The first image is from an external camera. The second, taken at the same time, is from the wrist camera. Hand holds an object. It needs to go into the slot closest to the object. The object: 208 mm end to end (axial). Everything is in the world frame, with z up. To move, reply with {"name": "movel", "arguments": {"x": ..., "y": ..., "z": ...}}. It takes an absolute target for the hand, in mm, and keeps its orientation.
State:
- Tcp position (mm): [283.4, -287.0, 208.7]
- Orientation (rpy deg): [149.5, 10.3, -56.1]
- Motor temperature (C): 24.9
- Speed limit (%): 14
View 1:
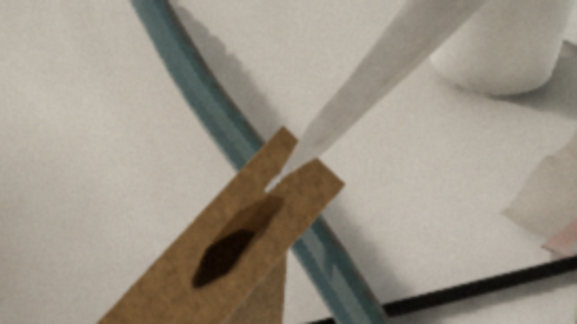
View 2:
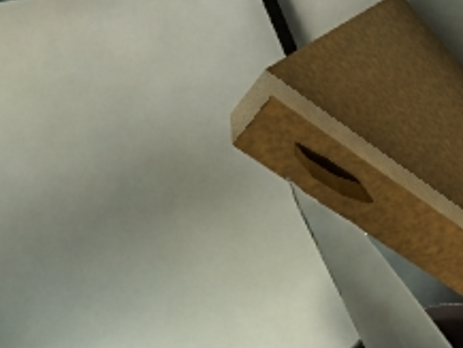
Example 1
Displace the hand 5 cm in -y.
{"name": "movel", "arguments": {"x": 283.4, "y": -337.0, "z": 208.7}}
